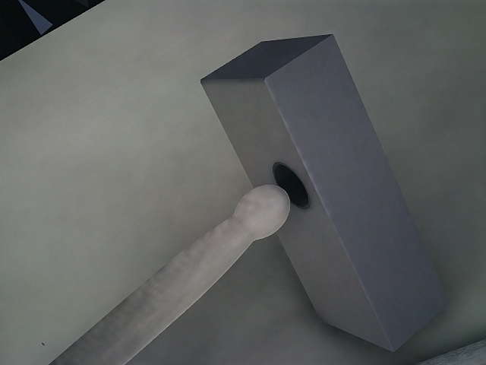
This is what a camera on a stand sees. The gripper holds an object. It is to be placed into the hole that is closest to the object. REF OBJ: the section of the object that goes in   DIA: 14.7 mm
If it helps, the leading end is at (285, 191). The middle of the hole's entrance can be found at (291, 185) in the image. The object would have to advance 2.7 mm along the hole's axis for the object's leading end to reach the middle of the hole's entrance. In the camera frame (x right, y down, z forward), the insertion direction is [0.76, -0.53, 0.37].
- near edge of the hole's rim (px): (299, 179)
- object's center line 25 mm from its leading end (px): (224, 244)
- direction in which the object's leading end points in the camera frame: [0.74, -0.64, 0.21]
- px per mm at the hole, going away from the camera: 1.3
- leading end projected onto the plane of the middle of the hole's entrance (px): (291, 187)
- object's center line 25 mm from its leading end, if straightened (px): (223, 236)

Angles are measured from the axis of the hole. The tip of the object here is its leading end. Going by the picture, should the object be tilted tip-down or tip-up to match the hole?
tip-down

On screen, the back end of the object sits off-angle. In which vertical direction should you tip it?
Up

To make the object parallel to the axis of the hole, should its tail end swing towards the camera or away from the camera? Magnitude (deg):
9 degrees towards

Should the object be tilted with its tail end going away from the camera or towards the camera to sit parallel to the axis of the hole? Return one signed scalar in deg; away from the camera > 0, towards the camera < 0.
-9

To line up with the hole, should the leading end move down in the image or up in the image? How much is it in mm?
0 mm
